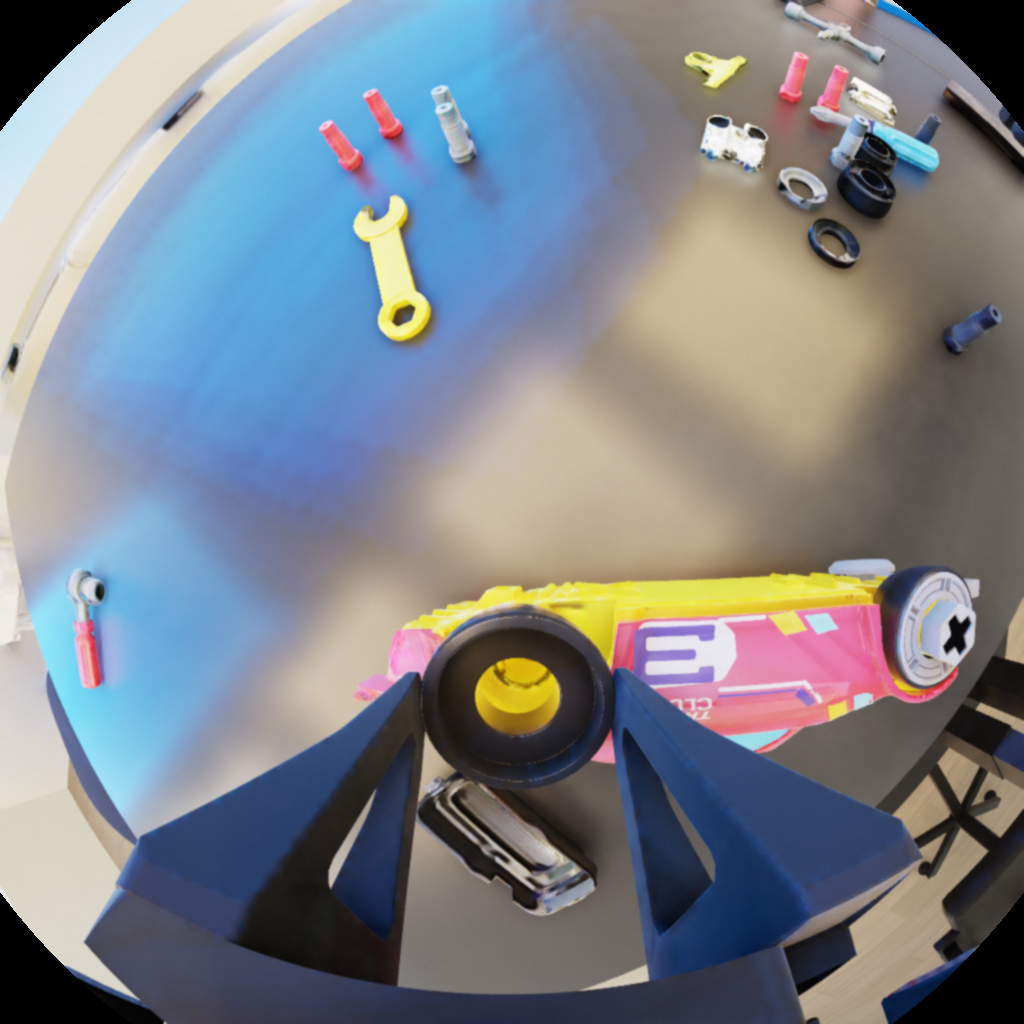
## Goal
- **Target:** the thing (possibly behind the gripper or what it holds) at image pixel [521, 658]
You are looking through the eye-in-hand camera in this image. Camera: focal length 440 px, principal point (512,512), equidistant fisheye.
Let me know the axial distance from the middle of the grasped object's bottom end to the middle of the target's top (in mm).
4.8 mm
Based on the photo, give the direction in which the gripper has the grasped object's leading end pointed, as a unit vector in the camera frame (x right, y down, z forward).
[0.01, 0.05, 1.00]
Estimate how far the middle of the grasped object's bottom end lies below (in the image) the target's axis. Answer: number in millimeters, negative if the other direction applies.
4.8
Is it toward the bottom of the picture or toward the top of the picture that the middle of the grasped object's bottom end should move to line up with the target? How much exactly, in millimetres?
up, 4.8 mm
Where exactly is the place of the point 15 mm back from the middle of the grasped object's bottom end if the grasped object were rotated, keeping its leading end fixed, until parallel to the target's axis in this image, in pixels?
(506,696)
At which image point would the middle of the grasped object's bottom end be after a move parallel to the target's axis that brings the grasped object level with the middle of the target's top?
(520,674)
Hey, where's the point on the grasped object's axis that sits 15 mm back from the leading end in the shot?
(517,697)
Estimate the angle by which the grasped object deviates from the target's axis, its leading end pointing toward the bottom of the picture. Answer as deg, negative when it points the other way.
-1
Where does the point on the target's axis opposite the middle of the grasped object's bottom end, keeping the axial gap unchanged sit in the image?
(518,663)
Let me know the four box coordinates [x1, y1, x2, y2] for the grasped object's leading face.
[439, 602, 595, 747]
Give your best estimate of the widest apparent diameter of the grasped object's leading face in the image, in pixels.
156 px
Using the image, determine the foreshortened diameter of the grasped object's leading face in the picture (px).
143 px
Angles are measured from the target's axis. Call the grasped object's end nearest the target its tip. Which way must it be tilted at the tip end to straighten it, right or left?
right
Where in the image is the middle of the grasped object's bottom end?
(517,678)
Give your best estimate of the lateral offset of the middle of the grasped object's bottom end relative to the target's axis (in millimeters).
4.8 mm
